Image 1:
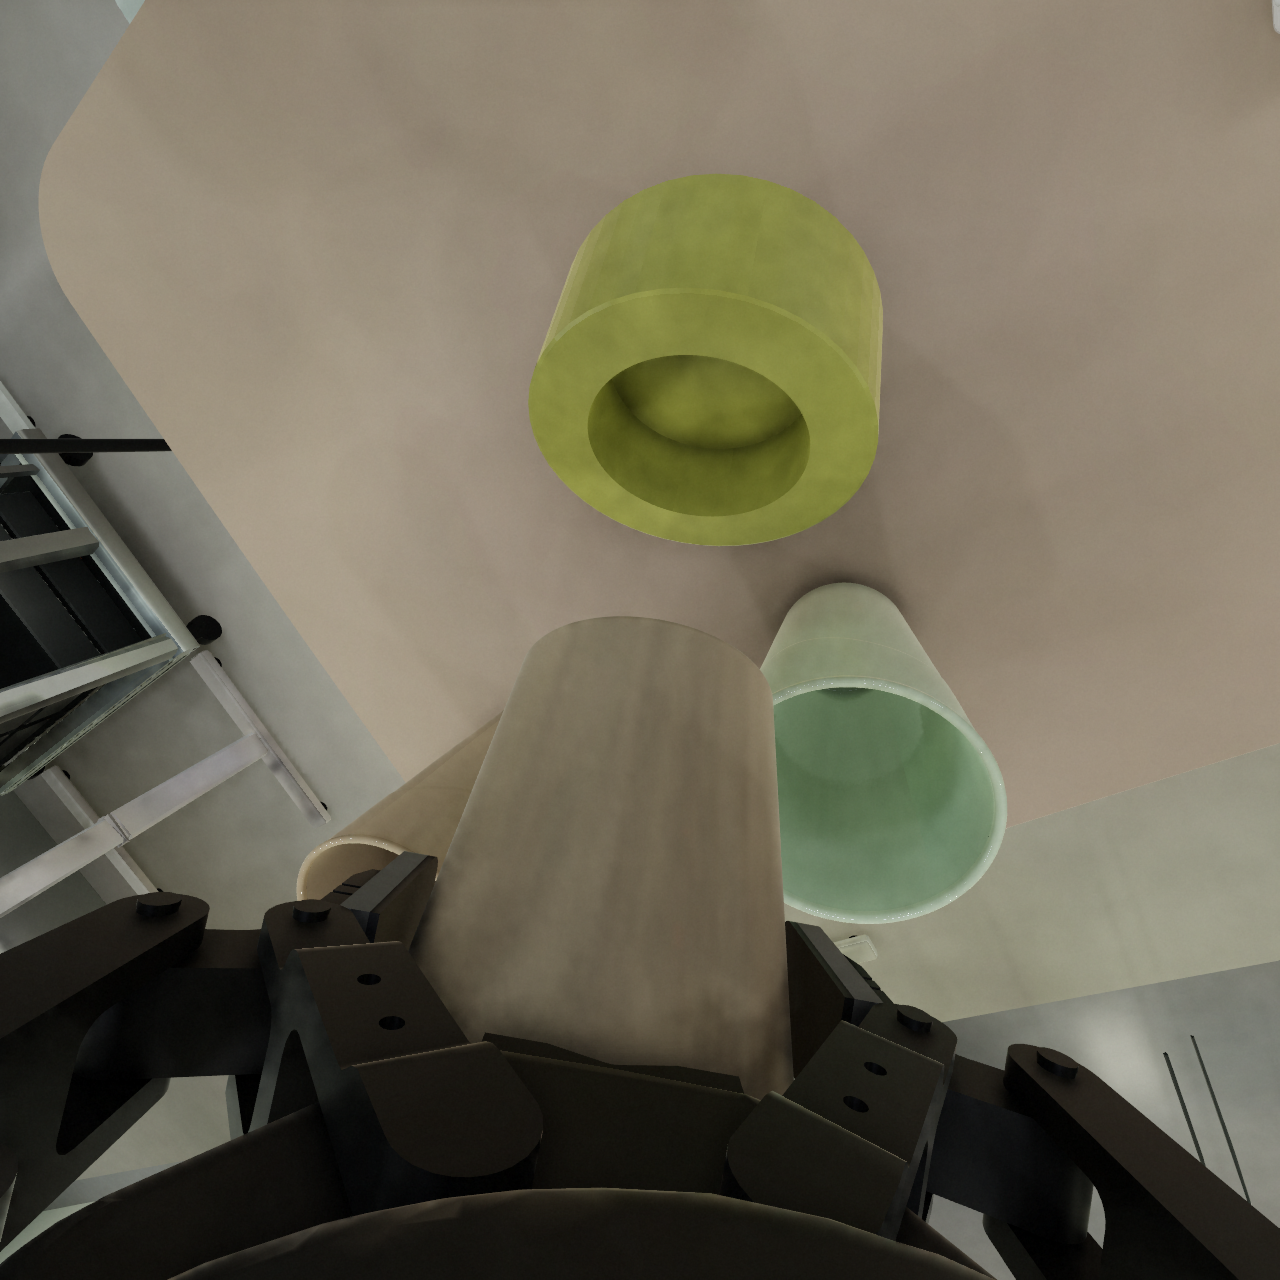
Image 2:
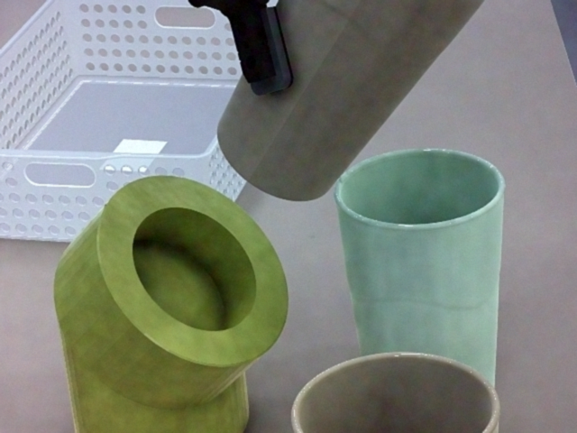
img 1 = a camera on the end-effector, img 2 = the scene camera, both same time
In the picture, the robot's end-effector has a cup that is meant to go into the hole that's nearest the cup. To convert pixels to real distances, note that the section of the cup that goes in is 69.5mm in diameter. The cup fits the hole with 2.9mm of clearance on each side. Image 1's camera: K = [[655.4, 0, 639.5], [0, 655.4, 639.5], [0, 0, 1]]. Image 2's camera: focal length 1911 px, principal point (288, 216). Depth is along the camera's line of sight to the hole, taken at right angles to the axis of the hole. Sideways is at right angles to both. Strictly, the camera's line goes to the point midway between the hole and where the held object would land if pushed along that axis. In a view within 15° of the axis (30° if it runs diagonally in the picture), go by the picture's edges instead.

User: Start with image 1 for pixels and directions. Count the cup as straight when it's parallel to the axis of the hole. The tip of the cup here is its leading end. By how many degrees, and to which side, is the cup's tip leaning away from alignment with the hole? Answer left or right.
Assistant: 1.6 degrees, left

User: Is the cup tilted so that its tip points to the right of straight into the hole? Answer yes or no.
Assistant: no

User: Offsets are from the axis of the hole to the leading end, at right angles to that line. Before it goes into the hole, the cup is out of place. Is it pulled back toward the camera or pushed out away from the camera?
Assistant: Pulled back

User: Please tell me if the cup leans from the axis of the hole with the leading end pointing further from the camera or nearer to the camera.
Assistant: Further

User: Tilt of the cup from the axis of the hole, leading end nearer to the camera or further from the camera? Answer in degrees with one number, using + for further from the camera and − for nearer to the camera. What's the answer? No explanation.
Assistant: 10.4
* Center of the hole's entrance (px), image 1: (696, 447)
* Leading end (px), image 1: (646, 690)
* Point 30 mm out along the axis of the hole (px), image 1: (682, 519)
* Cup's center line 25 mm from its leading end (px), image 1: (631, 779)
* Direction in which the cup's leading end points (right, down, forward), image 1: [0.14, -0.80, 0.58]
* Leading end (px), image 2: (274, 154)
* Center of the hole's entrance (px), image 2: (195, 268)
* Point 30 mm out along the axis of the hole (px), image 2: (223, 240)
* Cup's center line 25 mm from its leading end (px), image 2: (297, 119)
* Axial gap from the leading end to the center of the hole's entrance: 94.7 mm
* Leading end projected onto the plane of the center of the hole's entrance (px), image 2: (182, 248)
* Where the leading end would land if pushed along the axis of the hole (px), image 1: (699, 420)

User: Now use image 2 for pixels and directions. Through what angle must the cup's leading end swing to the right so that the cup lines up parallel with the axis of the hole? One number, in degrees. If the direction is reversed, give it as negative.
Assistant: -9.2

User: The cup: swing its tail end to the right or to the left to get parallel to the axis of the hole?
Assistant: Right
